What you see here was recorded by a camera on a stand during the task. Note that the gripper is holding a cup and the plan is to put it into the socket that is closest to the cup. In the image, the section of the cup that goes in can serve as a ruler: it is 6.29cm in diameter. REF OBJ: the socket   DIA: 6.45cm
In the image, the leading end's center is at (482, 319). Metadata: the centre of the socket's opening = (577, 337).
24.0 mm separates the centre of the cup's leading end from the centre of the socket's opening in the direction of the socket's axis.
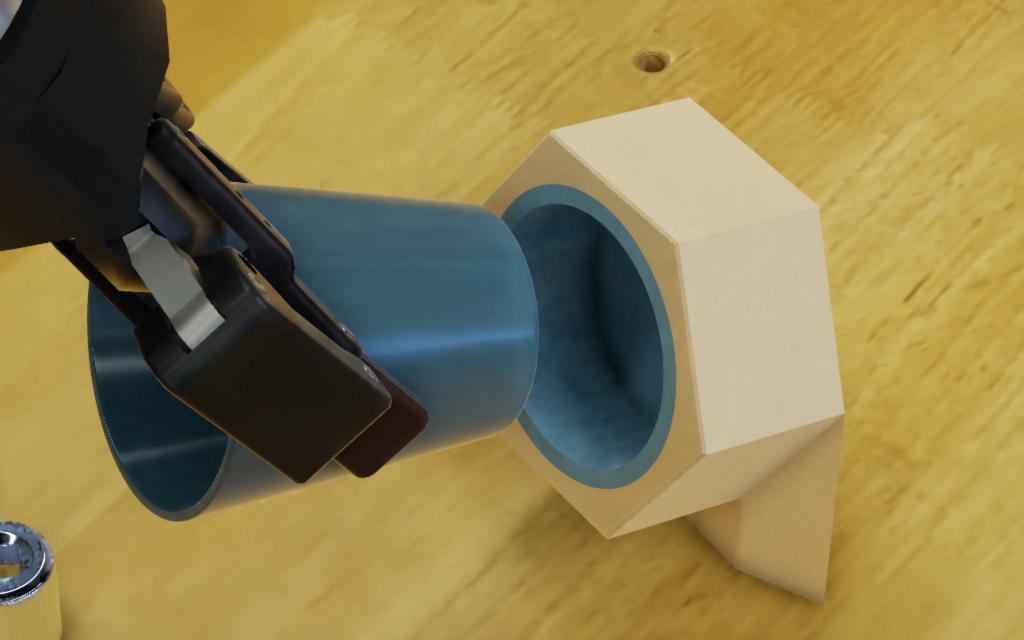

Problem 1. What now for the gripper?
Swing the cup's rear end 8° toward the bottom of the picture and 4° toward the viewer, pivoting on its leading end. Shift the cup 9.9 mm toward the bottom of the picture and 1.4 mm toward the viewer. Then slide it straight in.
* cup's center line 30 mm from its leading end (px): (369, 329)
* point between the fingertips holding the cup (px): (337, 351)
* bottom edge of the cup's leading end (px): (498, 435)
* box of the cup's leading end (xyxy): [424, 203, 542, 435]
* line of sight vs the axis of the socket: 55°
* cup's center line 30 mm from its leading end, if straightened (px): (377, 347)
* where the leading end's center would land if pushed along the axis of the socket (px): (563, 297)
